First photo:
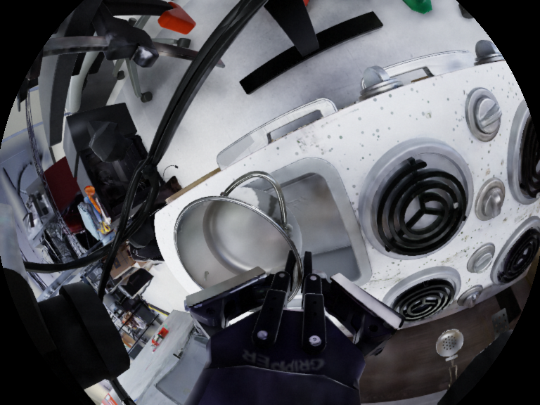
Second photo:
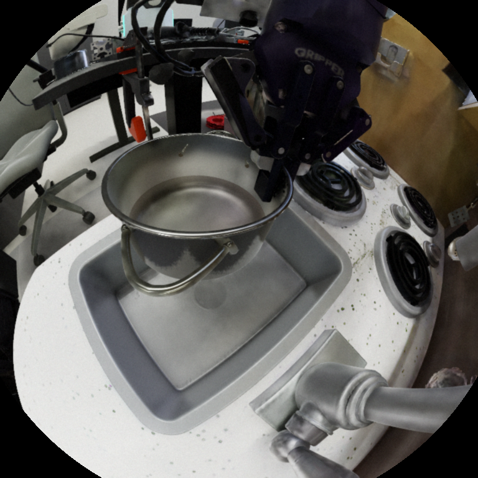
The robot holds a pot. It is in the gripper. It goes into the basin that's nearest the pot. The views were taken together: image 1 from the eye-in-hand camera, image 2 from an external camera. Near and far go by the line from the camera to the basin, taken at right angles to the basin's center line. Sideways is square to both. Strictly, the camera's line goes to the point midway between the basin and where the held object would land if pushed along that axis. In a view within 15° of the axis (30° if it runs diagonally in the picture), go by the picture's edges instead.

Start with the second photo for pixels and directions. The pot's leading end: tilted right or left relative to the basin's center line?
left
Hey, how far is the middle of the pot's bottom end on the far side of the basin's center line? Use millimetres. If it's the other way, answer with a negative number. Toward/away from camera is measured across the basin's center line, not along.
41
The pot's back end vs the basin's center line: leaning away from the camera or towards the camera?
away
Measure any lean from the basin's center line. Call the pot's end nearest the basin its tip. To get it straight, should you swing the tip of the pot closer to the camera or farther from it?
farther
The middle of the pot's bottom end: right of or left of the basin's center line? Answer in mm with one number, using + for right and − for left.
-9
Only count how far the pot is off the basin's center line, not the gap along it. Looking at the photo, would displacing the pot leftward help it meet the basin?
No
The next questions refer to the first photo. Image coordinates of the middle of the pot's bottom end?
[252, 234]
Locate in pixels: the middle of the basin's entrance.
[263, 254]
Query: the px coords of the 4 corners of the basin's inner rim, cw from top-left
[182, 225], [320, 167], [363, 280], [235, 293]
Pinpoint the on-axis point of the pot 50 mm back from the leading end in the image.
[234, 258]
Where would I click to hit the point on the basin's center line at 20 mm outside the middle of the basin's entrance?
[257, 264]
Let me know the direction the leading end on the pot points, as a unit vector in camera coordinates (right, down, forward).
[0.26, -0.33, 0.91]
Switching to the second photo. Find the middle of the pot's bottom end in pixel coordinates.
[197, 225]
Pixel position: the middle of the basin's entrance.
[211, 273]
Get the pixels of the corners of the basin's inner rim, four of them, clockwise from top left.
[74, 270], [247, 172], [346, 264], [162, 427]
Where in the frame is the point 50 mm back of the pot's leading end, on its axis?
[197, 176]
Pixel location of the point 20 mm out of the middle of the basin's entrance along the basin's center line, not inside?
[211, 264]
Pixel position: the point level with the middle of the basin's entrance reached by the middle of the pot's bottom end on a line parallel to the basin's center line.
[197, 232]
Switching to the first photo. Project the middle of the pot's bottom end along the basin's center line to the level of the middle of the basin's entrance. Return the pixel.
[256, 228]
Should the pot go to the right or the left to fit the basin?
It should go to the right.
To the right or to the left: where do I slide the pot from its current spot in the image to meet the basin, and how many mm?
To the right, 24 mm
